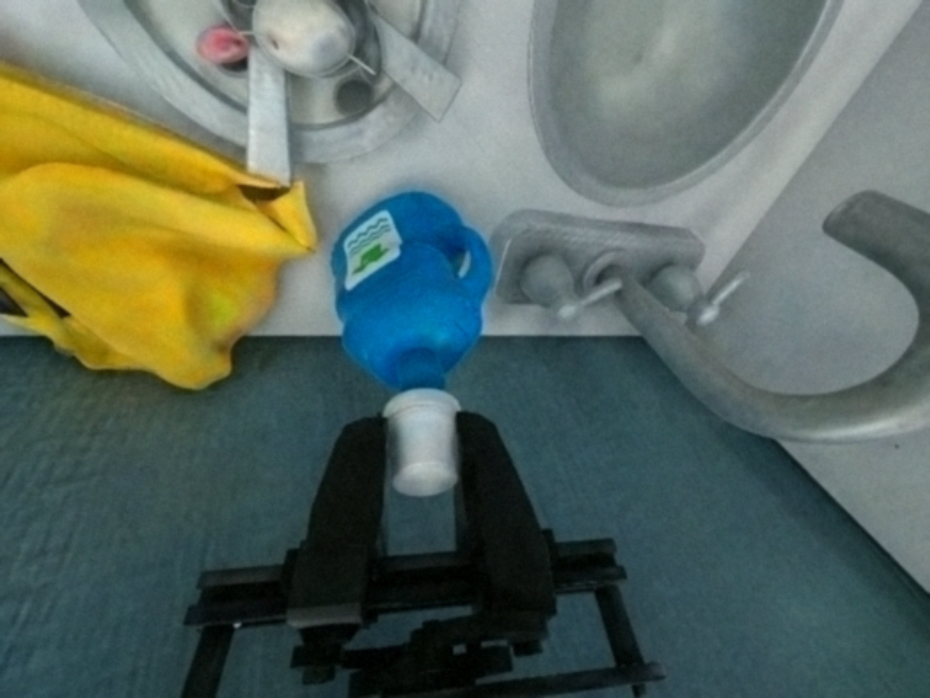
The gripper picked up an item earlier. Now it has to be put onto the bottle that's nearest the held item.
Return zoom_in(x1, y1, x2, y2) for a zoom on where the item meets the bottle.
zoom_in(340, 340, 520, 520)
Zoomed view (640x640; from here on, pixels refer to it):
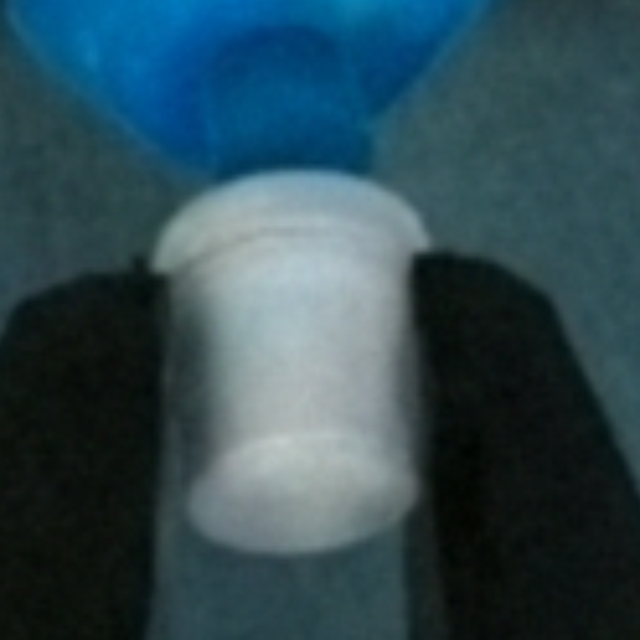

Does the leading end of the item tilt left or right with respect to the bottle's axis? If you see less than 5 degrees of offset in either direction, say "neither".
right

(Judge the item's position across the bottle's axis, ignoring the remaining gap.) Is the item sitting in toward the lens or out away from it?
out

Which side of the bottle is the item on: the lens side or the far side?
the far side

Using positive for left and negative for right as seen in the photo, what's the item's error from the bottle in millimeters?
+1.8 mm

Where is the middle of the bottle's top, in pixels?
(296, 169)

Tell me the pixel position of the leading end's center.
(292, 254)

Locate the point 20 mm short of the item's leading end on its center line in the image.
(302, 455)

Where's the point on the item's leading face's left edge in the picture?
(157, 271)

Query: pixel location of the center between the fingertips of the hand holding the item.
(294, 313)

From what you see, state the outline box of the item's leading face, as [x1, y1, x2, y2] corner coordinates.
[154, 165, 426, 332]

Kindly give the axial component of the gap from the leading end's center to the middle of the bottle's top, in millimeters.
8.1 mm

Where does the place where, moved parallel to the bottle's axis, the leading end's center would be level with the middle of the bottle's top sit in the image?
(280, 188)

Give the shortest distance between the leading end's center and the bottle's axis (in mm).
2.9 mm
